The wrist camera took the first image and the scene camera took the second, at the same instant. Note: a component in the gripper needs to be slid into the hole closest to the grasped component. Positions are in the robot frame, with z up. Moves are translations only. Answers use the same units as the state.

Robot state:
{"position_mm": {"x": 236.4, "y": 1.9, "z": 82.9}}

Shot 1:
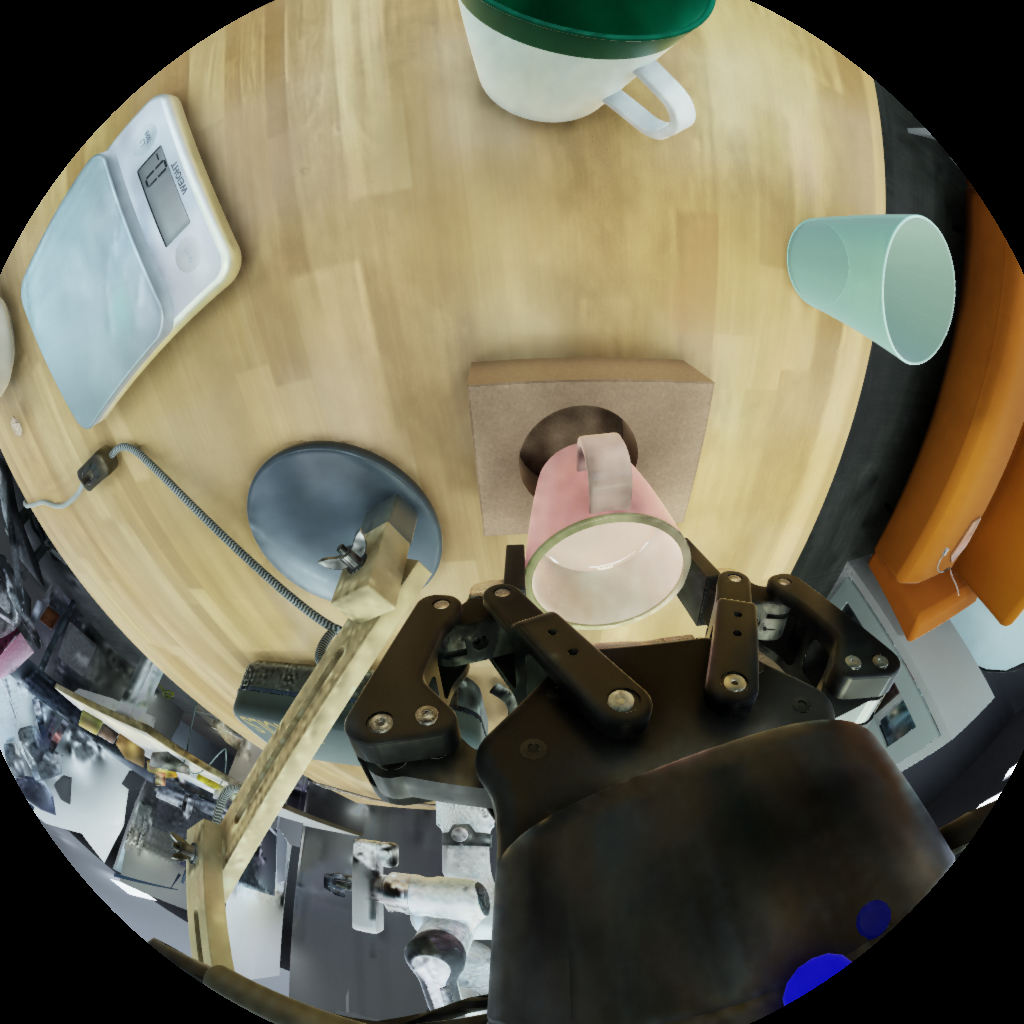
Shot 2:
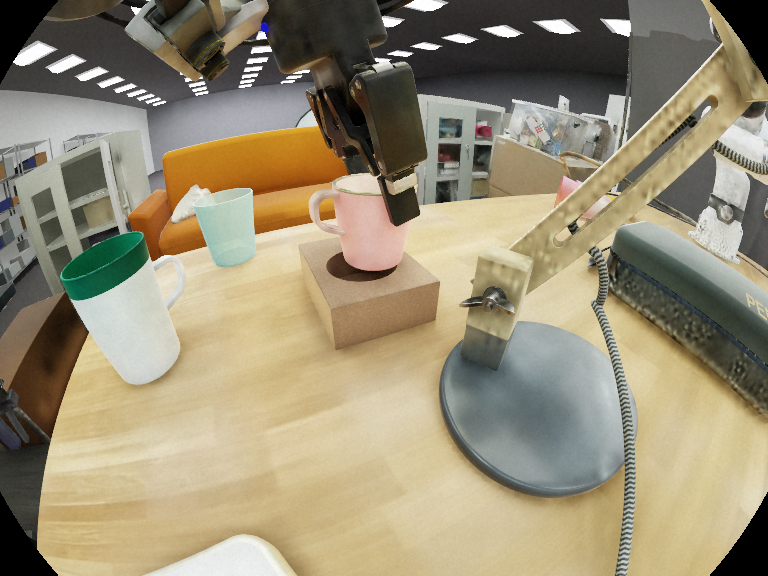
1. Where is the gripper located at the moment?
{"x": 236.4, "y": 1.9, "z": 82.9}

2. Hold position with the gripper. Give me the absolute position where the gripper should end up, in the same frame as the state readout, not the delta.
{"x": 236.4, "y": 1.9, "z": 82.9}
